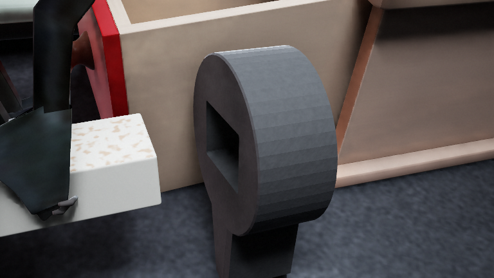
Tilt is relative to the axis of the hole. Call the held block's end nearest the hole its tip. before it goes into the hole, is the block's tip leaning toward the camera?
yes
